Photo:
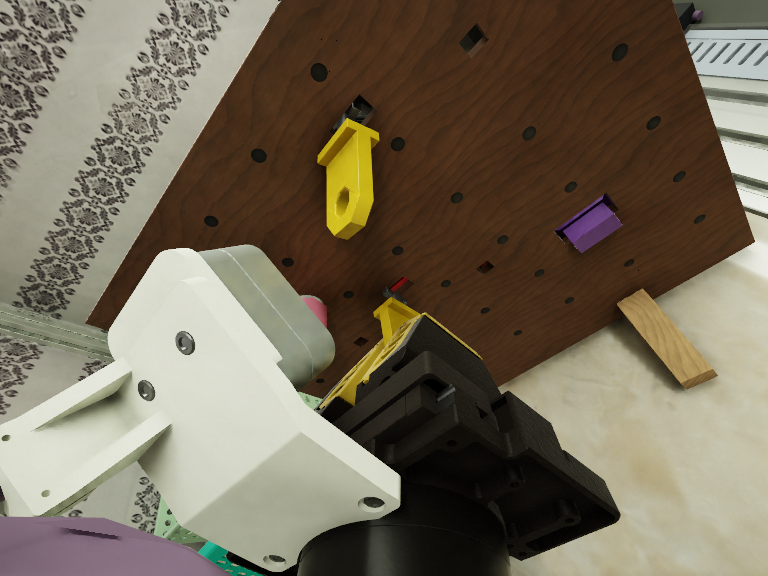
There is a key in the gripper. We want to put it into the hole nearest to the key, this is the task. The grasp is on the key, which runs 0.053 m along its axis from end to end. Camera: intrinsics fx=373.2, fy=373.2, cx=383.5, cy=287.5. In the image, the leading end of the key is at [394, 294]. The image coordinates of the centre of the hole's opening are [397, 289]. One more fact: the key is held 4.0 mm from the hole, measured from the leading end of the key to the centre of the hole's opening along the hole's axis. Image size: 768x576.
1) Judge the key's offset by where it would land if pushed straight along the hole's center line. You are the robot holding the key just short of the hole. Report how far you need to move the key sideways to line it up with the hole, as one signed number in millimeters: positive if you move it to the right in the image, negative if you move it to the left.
+2.6 mm
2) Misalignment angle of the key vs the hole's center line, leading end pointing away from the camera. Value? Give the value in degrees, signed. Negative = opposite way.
3
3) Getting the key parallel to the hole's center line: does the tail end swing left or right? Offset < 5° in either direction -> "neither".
neither
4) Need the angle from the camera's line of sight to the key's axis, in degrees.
44°
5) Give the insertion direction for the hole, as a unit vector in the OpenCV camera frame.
[-0.13, -0.70, 0.70]
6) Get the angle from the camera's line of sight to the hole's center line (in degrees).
46°
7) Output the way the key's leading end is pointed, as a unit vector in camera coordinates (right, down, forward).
[-0.12, -0.67, 0.74]
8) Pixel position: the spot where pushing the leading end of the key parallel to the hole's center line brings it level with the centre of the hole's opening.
[393, 289]
